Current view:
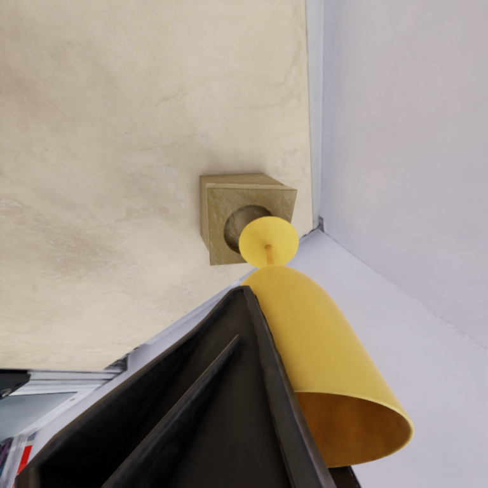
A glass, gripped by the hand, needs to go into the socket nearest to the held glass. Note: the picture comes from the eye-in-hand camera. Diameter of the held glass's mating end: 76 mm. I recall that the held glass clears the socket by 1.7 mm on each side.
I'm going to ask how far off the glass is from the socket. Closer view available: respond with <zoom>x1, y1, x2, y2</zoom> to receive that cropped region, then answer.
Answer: <zoom>150, 160, 410, 420</zoom>
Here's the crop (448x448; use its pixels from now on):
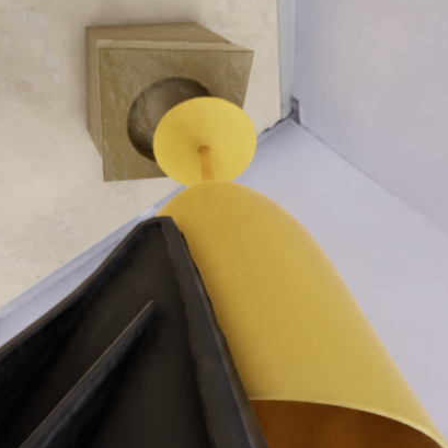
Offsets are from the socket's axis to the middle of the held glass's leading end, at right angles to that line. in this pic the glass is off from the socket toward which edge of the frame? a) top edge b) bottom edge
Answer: b
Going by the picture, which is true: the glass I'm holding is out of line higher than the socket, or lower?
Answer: lower
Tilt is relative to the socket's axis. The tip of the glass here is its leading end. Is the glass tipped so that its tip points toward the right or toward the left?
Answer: Its tip points toward the right.
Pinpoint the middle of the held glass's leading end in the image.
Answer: (203, 145)
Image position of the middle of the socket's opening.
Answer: (173, 123)
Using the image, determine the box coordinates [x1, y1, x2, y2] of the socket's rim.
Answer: [126, 76, 217, 163]
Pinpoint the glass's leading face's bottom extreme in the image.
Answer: (200, 186)
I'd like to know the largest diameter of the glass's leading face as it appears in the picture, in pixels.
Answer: 103
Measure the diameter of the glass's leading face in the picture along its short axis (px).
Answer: 89
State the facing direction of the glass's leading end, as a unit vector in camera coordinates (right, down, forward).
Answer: [0.06, -0.48, 0.88]
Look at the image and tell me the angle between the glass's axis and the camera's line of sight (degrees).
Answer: 29
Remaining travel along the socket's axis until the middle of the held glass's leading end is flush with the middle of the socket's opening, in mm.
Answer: 39 mm
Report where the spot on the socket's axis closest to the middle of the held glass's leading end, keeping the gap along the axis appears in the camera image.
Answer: (186, 144)
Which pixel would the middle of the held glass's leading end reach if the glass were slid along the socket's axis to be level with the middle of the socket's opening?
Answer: (188, 124)
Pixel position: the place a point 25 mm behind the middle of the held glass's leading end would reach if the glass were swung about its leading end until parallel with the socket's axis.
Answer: (216, 162)
